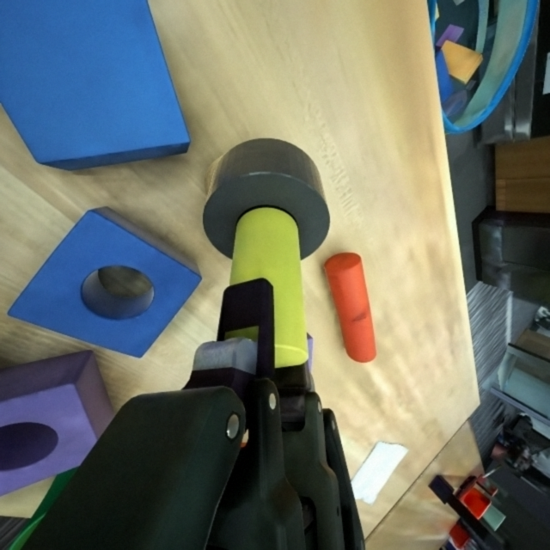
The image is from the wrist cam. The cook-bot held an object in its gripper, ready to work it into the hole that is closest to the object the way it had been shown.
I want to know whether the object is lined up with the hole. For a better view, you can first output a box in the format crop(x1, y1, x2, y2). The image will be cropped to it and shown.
crop(200, 180, 320, 300)
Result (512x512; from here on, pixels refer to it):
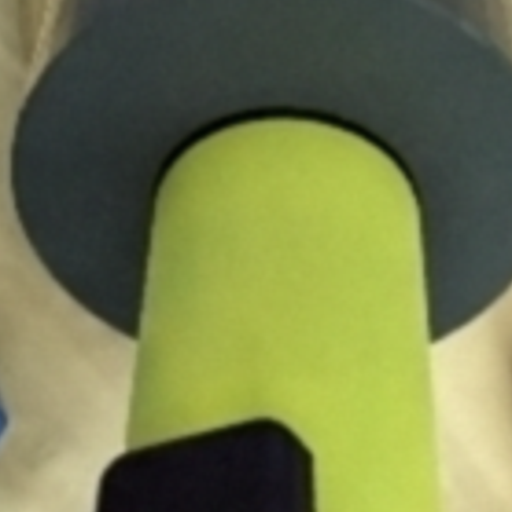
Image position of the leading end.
(287, 223)
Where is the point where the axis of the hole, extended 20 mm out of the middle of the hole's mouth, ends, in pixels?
(285, 328)
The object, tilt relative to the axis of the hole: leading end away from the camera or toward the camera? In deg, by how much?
1° toward
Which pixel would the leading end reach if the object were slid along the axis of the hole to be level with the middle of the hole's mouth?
(287, 222)
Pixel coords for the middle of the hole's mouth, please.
(286, 222)
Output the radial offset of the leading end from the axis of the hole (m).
0.0002
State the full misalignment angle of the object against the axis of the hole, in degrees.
1
